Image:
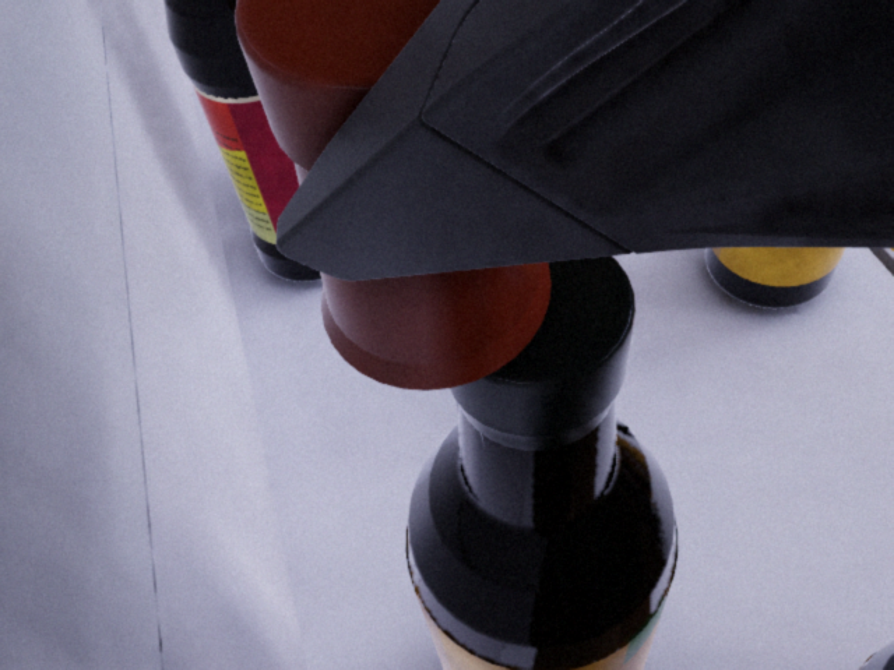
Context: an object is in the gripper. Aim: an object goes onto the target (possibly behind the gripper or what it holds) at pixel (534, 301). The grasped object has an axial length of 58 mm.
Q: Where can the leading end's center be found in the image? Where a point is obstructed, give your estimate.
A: (434, 287)

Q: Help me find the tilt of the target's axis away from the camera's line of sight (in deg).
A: 39°

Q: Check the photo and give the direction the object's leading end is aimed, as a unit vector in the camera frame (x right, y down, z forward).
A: [0.11, 0.52, 0.85]

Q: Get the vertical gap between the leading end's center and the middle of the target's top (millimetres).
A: 3.6 mm

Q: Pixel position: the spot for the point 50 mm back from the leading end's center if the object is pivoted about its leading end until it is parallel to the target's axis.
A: (382, 16)

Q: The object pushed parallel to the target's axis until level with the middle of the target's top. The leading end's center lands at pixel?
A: (437, 301)

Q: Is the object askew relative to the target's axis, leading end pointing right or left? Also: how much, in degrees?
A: 0°

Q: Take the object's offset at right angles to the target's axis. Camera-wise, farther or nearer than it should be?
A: Farther

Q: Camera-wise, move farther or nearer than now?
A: Nearer

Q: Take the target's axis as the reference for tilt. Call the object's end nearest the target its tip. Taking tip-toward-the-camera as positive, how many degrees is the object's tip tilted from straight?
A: -5 degrees

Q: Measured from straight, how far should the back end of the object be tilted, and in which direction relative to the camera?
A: 5°, away from the camera

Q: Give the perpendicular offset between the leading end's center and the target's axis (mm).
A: 16.5 mm
